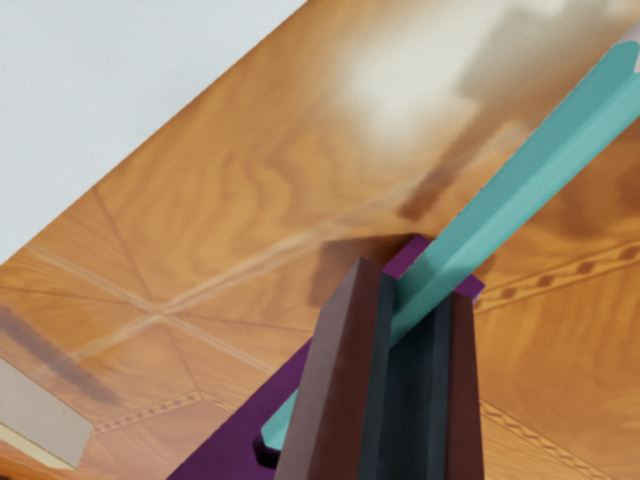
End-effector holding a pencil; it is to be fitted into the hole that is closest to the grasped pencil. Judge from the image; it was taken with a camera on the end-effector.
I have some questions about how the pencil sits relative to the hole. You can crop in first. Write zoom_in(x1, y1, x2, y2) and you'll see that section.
zoom_in(220, 380, 320, 480)
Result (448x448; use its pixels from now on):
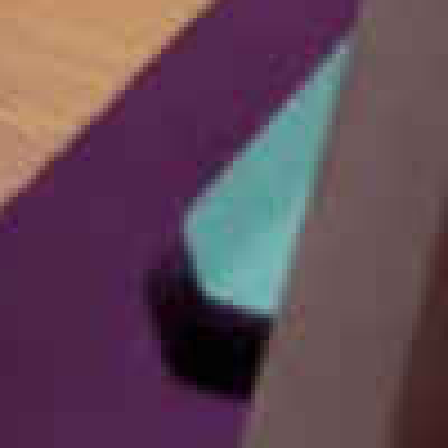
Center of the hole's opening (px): x=244, y=305
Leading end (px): x=250, y=244
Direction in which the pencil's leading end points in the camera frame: [-0.36, 0.53, 0.77]
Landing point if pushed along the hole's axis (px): x=224, y=343
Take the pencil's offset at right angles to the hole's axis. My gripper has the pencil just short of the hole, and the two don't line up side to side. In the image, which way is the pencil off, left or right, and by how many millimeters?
Left, 1 mm
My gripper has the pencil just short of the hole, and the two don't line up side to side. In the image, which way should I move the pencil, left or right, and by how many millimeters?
Right, 1 mm
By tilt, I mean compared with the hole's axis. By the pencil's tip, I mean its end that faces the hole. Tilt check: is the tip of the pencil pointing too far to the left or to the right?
left
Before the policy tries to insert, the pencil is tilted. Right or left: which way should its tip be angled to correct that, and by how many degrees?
Right, 13 degrees
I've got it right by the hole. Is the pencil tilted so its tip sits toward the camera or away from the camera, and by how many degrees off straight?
Tip toward the camera, 4°
